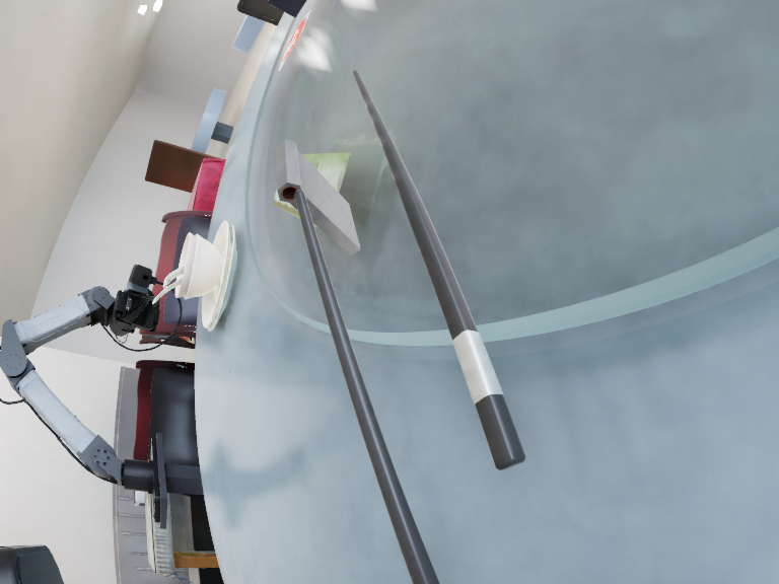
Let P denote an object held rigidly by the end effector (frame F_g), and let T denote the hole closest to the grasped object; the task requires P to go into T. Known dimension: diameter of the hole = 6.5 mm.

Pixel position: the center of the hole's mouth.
[289, 193]

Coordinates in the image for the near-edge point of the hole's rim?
[289, 187]

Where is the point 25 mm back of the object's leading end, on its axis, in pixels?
[311, 236]

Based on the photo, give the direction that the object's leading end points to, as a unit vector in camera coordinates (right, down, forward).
[-0.32, -0.84, 0.44]

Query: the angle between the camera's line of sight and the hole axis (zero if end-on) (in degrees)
36

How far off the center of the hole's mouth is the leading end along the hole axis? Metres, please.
0.001 m

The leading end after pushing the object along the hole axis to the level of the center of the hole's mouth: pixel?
[298, 190]

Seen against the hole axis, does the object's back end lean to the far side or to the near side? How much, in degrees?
10° to the far side

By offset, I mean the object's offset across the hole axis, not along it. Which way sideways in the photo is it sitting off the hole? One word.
right

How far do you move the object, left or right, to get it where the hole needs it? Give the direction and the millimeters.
4 mm left

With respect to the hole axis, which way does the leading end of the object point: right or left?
left

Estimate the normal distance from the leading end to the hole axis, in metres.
0.004
